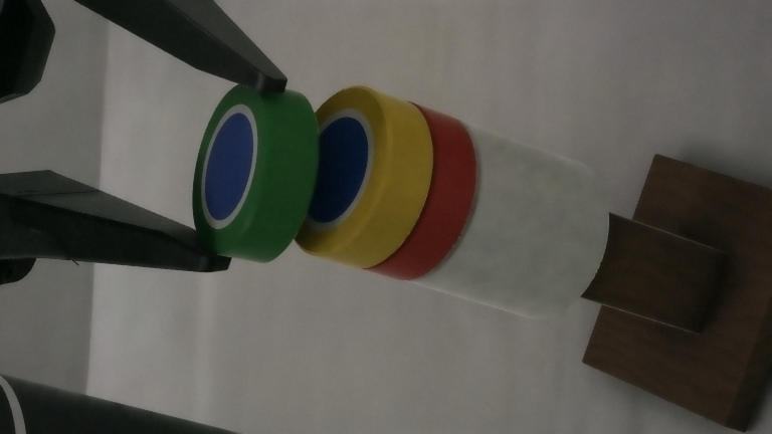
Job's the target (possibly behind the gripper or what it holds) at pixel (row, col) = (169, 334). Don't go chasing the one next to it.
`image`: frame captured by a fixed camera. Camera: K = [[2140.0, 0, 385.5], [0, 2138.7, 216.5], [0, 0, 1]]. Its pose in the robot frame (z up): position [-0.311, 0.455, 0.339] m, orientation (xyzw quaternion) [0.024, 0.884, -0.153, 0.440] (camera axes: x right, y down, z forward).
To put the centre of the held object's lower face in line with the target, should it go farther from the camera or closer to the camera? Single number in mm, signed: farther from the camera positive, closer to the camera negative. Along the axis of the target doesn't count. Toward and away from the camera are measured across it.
-11.6

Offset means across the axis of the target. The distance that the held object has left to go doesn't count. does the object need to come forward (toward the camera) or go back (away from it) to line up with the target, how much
forward, 11.6 mm

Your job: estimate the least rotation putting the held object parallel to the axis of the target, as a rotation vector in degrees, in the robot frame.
[2, -8, 0]

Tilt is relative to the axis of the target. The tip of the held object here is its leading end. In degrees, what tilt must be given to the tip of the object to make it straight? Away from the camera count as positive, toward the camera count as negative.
+7°

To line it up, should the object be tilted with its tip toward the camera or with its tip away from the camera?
Tilt it 7° with its tip away from the camera.

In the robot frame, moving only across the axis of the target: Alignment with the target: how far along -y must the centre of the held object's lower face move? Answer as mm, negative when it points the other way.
1.1

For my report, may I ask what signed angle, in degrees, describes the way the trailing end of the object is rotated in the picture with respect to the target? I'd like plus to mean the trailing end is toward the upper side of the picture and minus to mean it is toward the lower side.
-5°

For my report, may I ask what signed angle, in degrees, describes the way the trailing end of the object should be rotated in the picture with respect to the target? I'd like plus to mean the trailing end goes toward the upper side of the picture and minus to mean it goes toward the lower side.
+5°

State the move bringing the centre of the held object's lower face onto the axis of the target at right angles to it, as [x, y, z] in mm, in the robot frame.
[-12.8, -1.1, 0.0]

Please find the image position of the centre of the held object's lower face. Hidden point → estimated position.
(279, 177)

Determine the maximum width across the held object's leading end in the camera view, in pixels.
175

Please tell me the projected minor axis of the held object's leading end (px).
73

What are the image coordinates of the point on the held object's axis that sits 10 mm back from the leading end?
(240, 169)

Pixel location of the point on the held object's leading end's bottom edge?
(259, 262)

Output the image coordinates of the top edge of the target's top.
(362, 84)

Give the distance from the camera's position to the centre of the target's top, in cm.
48.7 cm

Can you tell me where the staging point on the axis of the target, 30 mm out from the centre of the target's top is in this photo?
(225, 133)

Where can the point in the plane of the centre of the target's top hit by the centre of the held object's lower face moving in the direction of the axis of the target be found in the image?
(301, 184)

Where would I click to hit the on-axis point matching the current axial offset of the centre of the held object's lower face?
(312, 162)
